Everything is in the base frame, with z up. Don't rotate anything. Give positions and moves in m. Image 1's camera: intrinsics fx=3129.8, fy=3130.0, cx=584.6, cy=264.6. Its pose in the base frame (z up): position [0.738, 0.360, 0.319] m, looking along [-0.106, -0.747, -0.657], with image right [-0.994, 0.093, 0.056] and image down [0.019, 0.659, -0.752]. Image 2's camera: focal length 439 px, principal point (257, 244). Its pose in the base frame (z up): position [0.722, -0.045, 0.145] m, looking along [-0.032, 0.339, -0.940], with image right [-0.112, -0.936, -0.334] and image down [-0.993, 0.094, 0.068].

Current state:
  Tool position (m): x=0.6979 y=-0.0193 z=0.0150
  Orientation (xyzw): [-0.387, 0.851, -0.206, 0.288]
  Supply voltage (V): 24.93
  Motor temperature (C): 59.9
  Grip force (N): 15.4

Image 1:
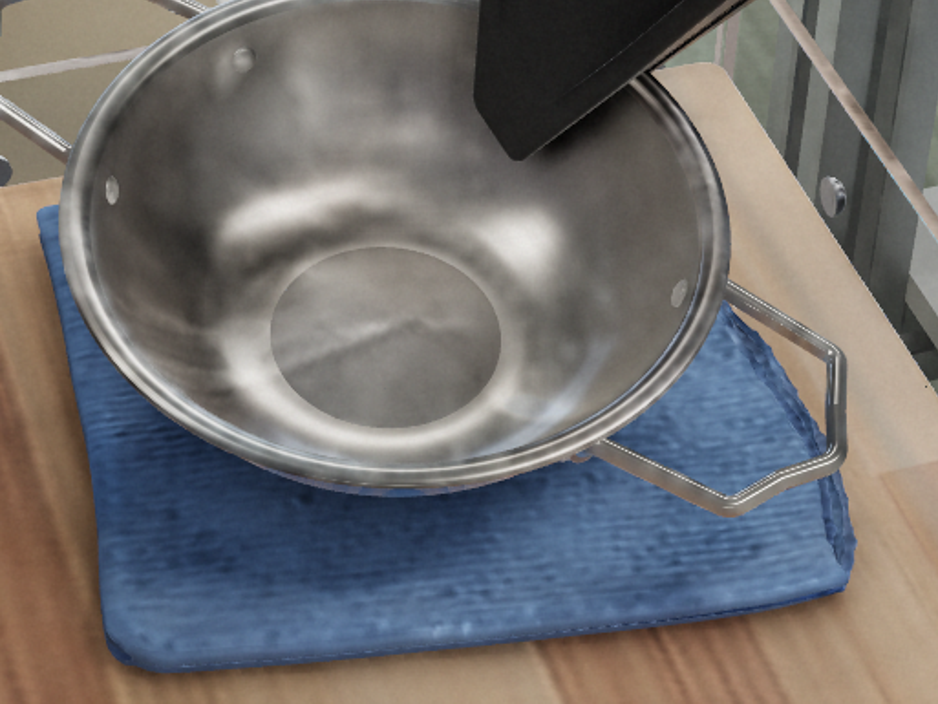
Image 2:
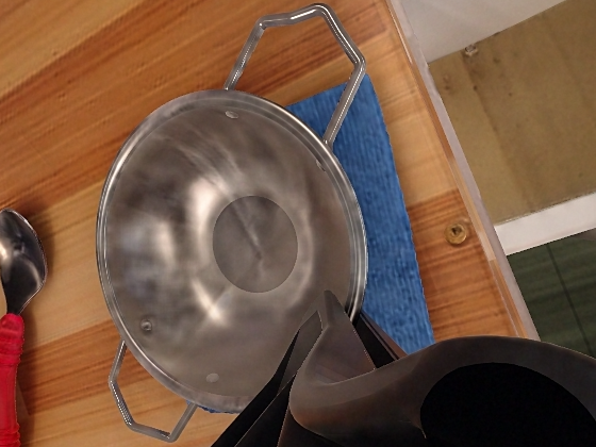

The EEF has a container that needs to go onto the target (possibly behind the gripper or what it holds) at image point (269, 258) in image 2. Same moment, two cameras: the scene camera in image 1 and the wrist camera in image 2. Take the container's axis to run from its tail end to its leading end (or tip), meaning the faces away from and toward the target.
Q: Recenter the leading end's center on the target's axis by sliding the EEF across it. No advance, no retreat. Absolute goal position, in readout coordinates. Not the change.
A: x=0.6915 y=-0.0214 z=0.0150
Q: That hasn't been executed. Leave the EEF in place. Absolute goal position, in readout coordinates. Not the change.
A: x=0.6979 y=-0.0193 z=0.0150
